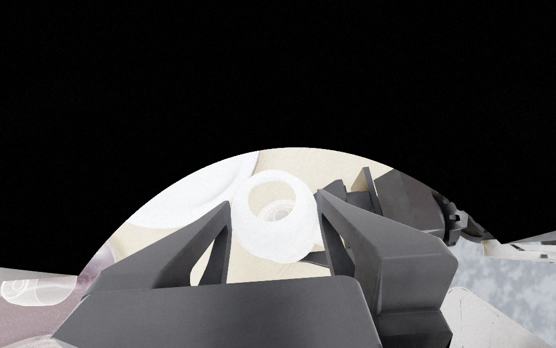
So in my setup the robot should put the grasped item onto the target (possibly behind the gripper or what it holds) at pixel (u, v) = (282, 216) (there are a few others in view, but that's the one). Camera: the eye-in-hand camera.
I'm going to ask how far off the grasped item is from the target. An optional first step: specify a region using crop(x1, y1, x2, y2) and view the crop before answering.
crop(210, 140, 350, 280)
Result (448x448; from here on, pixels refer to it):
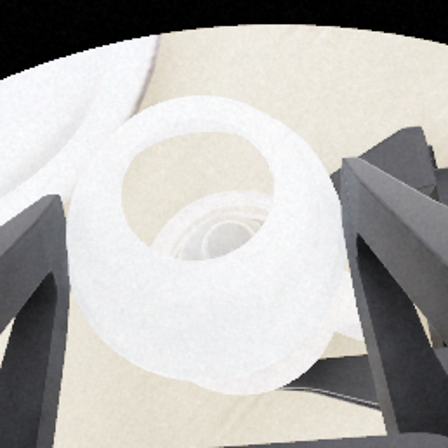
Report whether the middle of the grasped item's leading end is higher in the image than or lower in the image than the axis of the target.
Lower
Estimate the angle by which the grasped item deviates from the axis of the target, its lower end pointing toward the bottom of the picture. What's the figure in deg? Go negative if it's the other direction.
8
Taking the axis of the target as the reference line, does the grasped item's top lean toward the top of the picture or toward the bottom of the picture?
Up
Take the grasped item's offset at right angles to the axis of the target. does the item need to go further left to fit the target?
no
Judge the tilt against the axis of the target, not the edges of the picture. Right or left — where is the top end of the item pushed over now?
It is pushed over to the left.
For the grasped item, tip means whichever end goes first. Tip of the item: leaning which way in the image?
Right
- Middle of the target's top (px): (231, 244)
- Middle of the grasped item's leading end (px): (205, 239)
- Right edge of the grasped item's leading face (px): (344, 237)
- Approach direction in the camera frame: [0.02, 0.38, 0.93]
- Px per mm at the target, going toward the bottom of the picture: 4.7
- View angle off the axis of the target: 12°
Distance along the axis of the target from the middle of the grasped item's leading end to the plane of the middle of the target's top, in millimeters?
Can't tell exactly from nearly end-on: about 11 to 29 mm. A side view would help.
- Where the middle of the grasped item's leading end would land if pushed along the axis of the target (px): (208, 257)
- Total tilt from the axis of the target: 9°
